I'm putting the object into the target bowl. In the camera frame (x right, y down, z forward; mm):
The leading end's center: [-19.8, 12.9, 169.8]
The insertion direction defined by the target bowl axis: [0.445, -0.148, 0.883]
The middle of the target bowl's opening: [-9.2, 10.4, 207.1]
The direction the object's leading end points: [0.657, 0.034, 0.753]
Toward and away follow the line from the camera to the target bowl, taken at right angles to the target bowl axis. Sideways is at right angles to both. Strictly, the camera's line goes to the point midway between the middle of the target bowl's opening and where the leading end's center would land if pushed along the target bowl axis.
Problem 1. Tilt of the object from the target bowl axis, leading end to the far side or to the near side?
Near side

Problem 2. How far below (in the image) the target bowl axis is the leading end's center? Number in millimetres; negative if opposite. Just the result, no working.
-0.4

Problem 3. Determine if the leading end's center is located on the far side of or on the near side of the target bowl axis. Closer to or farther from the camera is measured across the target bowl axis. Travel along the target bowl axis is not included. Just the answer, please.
Near side

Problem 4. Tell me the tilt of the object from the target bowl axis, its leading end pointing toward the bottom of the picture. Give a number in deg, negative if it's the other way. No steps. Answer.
15
